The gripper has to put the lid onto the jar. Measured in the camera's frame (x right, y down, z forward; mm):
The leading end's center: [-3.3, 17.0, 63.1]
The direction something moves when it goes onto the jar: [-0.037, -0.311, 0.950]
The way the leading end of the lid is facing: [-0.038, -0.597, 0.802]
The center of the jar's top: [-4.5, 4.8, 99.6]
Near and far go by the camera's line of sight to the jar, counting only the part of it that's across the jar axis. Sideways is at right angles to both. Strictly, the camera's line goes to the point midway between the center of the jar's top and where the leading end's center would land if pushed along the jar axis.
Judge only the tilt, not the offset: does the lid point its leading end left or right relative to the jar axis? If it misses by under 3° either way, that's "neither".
neither

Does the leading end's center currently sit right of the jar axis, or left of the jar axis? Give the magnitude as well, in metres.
0.0002 m left

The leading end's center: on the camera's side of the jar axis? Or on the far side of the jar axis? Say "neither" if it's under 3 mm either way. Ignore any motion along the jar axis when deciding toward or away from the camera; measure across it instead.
neither

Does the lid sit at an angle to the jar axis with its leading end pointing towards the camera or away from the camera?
towards
